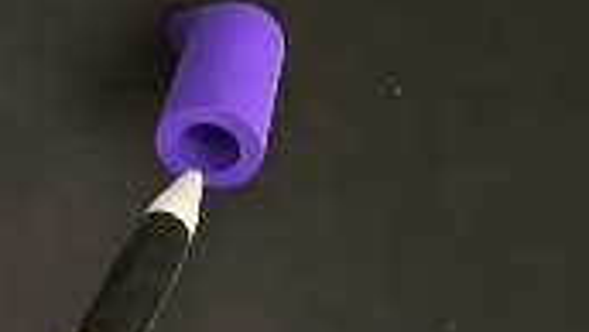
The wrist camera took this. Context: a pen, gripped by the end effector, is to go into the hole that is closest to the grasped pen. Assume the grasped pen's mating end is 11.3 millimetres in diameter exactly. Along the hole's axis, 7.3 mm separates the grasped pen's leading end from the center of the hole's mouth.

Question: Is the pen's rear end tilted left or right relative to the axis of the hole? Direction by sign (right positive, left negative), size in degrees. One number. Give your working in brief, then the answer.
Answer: Leading end at (194,176)
30 mm back along its center line: (144,270)
If it were straight, that would be at (164,285)
The difference has a component of 23.1 px left
At about 5.39 px/mm, that's 23.1 / 5.39 = 4.3 mm
Its rear end leans asin(4.3 / 30) = 8° that way, so its leading end points right
So: -8
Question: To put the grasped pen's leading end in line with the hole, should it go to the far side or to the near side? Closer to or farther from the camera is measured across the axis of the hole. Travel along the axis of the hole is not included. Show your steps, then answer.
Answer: Leading end at (194,176), hole at (208,148)
Gap along the axis ≈ 7.3 mm
Pushed straight in, it lands at (200,154)
Its miss has a component of 7.6 px to the far side
Scale that way ≈ 3.41 px/mm
Offset = 7.6 / 3.41 = 2.2 mm
So: near side
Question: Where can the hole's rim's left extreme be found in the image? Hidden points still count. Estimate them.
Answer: (177,139)
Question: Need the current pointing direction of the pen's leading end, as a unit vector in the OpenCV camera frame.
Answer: [0.34, -0.53, 0.77]
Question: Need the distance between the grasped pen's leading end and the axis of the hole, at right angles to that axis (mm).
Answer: 2.6 mm
